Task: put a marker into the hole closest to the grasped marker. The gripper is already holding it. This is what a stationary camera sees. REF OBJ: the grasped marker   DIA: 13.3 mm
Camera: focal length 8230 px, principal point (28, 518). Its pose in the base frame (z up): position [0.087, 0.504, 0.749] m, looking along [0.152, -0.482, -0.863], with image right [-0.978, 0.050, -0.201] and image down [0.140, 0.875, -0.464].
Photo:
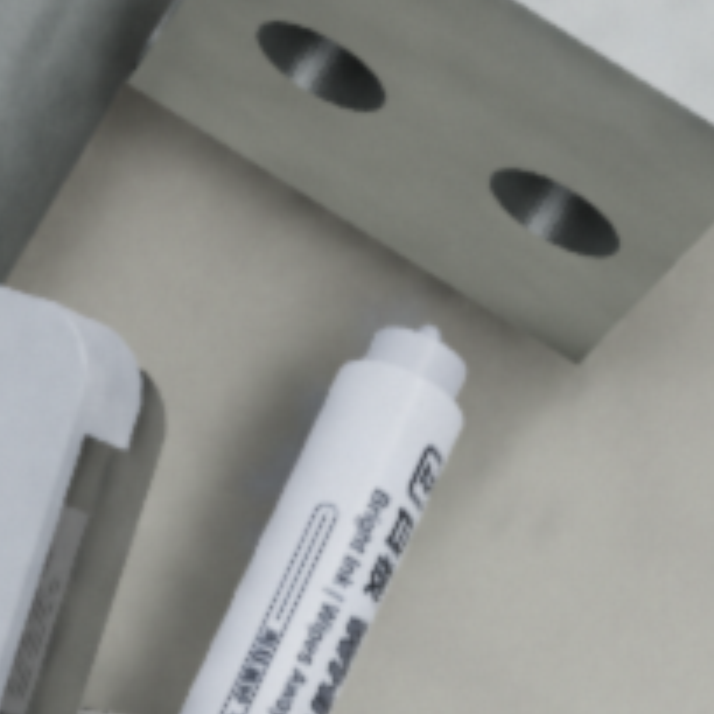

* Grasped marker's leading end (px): (433, 327)
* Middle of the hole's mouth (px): (554, 213)
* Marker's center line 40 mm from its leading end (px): (275, 668)
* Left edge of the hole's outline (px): (491, 175)
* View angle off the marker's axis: 67°
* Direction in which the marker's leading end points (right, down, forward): [0.40, -0.84, 0.36]
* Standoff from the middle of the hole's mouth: 20 mm
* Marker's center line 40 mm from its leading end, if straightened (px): (239, 654)
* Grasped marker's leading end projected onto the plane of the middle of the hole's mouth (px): (527, 169)

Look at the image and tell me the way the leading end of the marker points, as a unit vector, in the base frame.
[-0.46, -0.89, 0.00]

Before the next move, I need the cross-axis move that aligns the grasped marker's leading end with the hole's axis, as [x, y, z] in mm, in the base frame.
[-1.6, 1.0, -7.6]

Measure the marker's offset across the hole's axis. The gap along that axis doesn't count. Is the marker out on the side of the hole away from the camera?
No

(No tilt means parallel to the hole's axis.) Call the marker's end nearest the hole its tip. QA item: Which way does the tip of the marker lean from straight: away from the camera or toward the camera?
The tip leans 2° away from the camera.

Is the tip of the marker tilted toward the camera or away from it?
away

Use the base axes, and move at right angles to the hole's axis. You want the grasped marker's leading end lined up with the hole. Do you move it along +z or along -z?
-z
